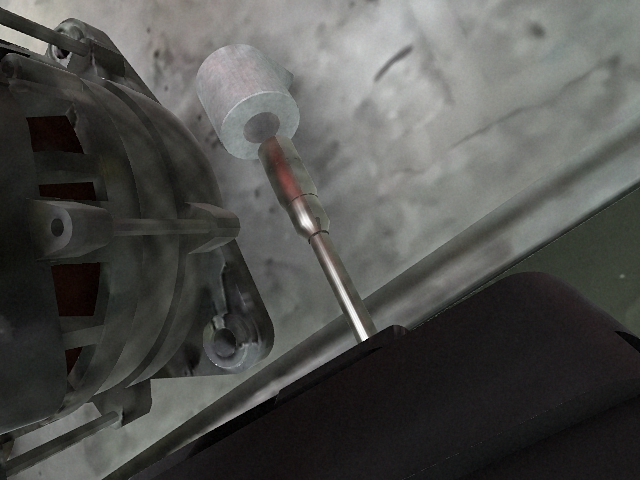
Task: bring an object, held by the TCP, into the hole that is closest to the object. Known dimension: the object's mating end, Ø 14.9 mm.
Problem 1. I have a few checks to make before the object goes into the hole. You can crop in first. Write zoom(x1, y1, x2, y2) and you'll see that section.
zoom(200, 100, 360, 260)
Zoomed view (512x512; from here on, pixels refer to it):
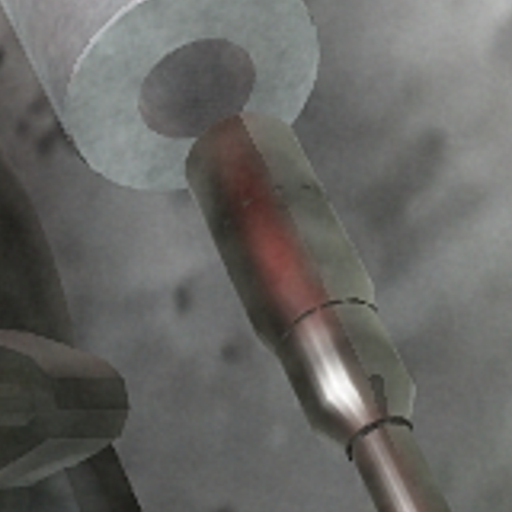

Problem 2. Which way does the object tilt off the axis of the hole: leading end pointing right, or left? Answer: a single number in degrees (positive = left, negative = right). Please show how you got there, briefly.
Leading end at [238, 153]
50 mm back along its center line: [396, 474]
If it were straight, that would be at [418, 464]
The difference has a component of 24.1 px left
At about 9.28 px/mm, that's 24.1 / 9.28 = 2.6 mm
Its rear end leans asin(2.6 / 50) = 3° that way, so its leading end points right
Answer: -3

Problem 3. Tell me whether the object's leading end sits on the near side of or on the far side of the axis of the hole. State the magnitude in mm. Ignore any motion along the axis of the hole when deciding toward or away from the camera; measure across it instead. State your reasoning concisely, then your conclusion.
Leading end at [238, 153], hole at [197, 90]
Gap along the axis ≈ 10.1 mm
Pushed straight in, it lands at [207, 101]
Its miss has a component of 14.0 px to the far side
Scale that way ≈ 5.65 px/mm
Offset = 14.0 / 5.65 = 2.5 mm
Answer: 2.5 mm to the far side

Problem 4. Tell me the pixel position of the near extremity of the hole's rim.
[173, 49]

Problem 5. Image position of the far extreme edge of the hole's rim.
[219, 128]

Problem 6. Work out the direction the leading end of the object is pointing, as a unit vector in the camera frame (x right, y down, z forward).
[-0.39, -0.79, 0.47]
